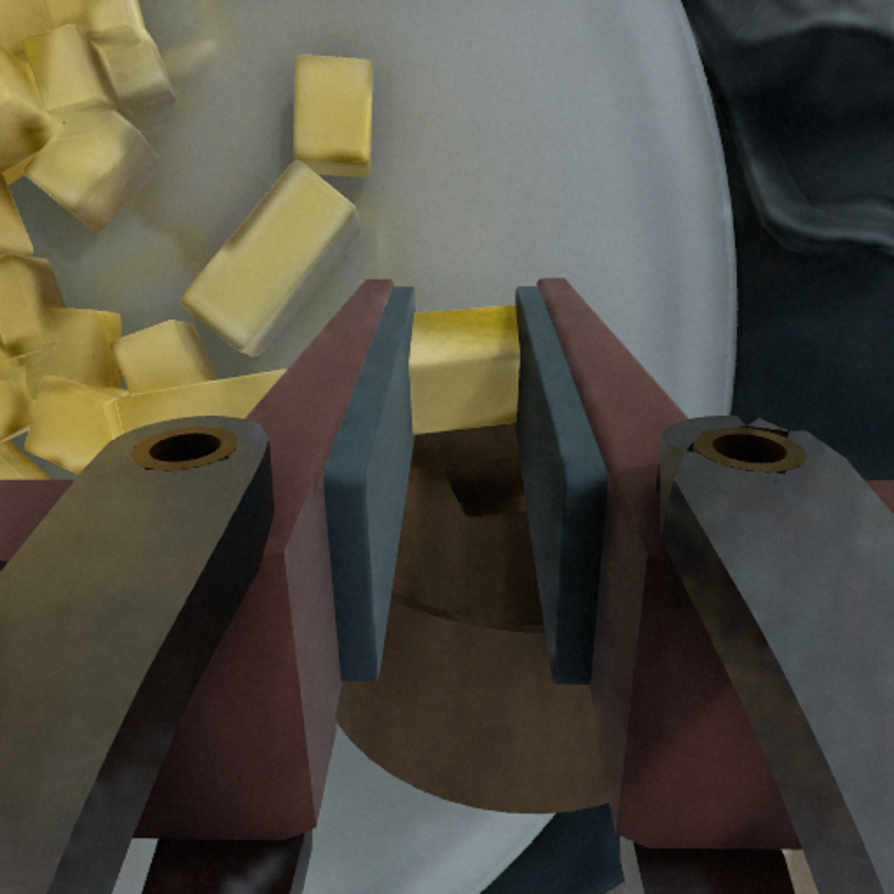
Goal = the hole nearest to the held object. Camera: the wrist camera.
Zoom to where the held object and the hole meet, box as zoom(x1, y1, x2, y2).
zoom(150, 130, 690, 670)
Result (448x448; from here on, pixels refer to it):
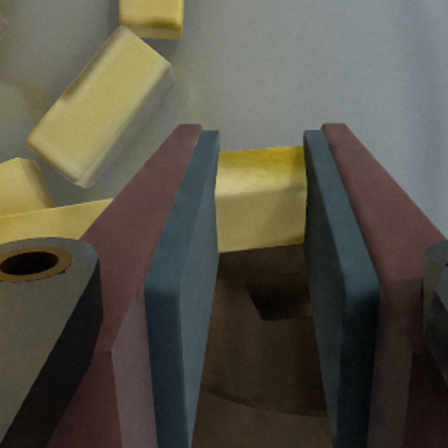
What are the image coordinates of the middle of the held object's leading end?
(255, 226)
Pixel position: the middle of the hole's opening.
(310, 291)
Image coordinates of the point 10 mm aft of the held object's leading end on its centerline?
(257, 177)
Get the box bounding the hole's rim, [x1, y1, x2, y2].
[241, 266, 384, 321]
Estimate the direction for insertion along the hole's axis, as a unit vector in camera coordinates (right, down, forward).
[-0.02, 0.88, 0.47]
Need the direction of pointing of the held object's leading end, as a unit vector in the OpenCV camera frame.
[-0.03, 0.77, 0.64]
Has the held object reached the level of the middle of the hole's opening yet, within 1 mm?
no
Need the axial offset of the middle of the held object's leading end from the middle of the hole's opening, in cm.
0.98
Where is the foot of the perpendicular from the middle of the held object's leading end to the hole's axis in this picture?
(314, 241)
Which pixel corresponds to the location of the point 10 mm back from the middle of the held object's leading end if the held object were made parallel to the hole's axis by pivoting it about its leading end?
(257, 172)
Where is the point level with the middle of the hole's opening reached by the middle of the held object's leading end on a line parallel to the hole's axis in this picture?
(254, 275)
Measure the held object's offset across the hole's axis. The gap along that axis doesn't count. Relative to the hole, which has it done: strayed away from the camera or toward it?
away
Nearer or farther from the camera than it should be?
farther
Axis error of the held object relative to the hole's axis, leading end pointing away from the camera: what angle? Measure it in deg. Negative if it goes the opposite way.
+12
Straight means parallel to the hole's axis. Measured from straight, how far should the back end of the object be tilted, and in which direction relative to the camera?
12°, away from the camera
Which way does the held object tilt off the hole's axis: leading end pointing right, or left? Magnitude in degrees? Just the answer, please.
1° left
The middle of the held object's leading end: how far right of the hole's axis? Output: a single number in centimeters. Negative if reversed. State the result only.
-1.00
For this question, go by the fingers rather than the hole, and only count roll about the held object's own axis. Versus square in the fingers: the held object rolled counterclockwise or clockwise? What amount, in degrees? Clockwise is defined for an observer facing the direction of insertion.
13° counterclockwise
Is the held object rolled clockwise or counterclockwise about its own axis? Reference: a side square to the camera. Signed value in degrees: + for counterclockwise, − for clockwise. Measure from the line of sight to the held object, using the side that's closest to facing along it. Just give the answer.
+15
